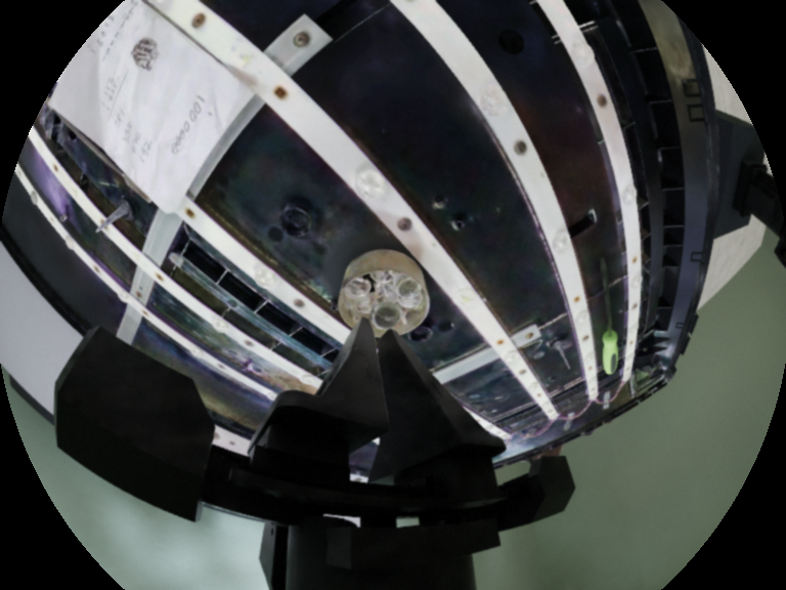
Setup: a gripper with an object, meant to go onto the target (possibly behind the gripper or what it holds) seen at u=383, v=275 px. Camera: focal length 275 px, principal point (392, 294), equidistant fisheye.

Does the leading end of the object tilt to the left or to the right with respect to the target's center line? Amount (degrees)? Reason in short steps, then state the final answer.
Leading end at (385, 314)
10 mm back along its center line: (388, 326)
If it were straight, that would be at (385, 330)
The difference has a component of 3.0 px to the right
At about 2.17 px/mm, that's 3.0 / 2.17 = 1.4 mm
Its rear end leans asin(1.4 / 10) = 8° that way, so its leading end points to the left
So: left, 8°
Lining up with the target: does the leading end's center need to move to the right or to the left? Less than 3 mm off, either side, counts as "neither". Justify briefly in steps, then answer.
Leading end at (385, 314), target at (383, 275)
Gap along the axis ≈ 32.0 mm
Pushed straight on, it lands at (384, 275)
Its miss has a component of 1.6 px to the right
Scale that way ≈ 1.73 px/mm
Offset = 1.6 / 1.73 = 0.9 mm
So: neither
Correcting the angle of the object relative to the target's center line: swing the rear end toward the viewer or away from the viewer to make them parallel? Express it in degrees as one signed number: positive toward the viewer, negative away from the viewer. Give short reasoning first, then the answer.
Leading end at (385, 314)
10 mm back along its center line: (388, 326)
If it were straight, that would be at (385, 330)
The difference has a component of 2.9 px toward the viewer
At about 1.45 px/mm, that's 2.9 / 1.45 = 2.0 mm
Its rear end leans asin(2.0 / 10) = 12° that way, so its leading end points away from the viewer
So: -12
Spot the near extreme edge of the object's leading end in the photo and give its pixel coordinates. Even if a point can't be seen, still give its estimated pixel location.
(384, 300)
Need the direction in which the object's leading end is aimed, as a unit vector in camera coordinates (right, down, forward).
[-0.17, -0.48, 0.86]
